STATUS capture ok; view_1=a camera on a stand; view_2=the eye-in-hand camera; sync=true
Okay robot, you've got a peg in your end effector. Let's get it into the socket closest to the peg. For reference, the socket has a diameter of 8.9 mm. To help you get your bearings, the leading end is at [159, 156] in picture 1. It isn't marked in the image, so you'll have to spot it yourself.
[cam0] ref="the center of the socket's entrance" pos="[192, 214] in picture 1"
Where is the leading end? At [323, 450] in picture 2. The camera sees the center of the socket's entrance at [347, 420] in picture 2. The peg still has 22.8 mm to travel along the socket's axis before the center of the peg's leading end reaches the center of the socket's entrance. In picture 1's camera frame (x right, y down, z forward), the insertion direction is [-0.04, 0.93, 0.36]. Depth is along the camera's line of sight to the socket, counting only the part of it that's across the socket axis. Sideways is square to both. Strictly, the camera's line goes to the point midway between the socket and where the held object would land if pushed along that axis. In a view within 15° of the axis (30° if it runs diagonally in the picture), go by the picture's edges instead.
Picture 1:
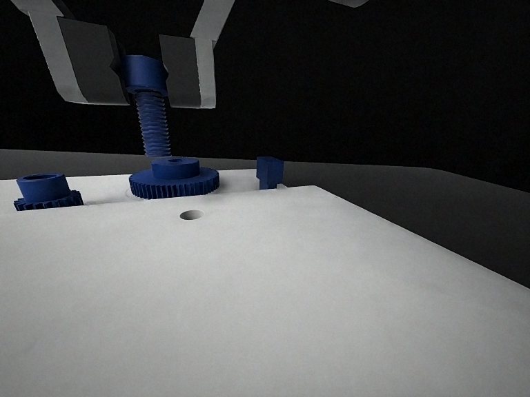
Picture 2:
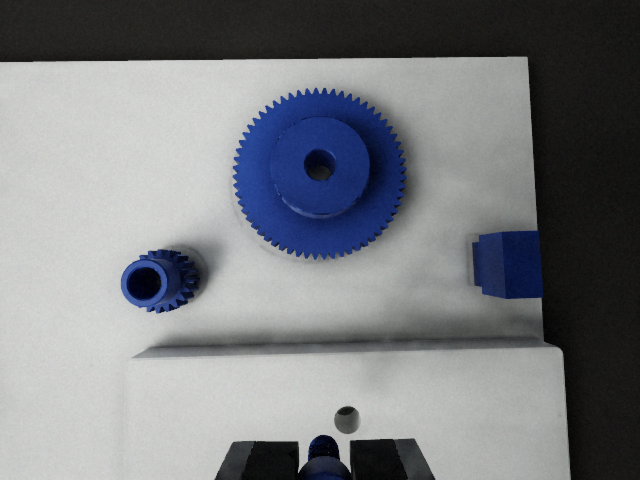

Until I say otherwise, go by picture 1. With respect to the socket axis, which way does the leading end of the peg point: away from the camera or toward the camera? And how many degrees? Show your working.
Leading end at [159, 156]
20 mm back along its center line: [149, 93]
If it were straight, that would be at [148, 92]
The difference has a component of 1.2 px away from the camera
At about 0.47 px/mm, that's 1.2 / 0.47 = 2.6 mm
Its rear end leans asin(2.6 / 20) = 7° that way, so its leading end points toward the camera
=> 7° toward
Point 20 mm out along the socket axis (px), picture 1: [187, 164]
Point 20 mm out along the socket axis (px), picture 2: [354, 451]
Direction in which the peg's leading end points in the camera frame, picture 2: [0.00, 0.19, 0.98]
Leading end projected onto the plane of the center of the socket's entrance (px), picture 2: [321, 414]
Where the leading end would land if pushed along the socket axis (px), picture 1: [168, 214]

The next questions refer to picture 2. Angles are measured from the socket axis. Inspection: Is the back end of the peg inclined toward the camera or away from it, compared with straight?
The back end is inclined 7° toward the camera.
